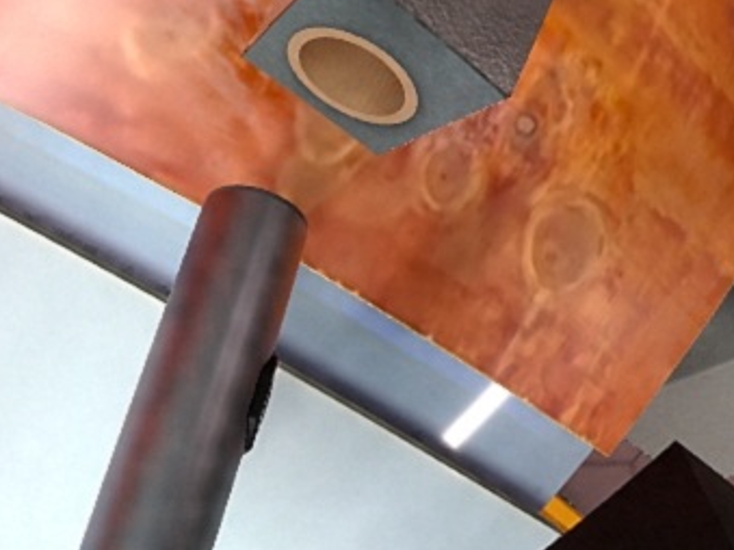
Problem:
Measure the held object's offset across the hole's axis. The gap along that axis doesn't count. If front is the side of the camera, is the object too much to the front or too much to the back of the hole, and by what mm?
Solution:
Too much to the back, 16.6 mm.
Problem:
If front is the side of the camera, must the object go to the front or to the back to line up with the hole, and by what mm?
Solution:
To the front, 16.6 mm.
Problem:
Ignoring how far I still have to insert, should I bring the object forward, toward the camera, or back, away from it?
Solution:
I should bring it forward.
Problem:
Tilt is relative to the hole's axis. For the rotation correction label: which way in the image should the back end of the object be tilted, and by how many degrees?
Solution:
Left, 10°
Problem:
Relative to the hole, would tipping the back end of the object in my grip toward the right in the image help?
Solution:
No
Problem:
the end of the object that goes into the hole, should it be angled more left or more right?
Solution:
right
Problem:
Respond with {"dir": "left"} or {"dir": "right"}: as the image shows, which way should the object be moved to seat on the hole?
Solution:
{"dir": "right"}
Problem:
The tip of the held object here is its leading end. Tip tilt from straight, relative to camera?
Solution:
12° away from the camera.
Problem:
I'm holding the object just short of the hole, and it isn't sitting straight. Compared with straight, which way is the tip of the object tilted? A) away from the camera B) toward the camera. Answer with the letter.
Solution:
A
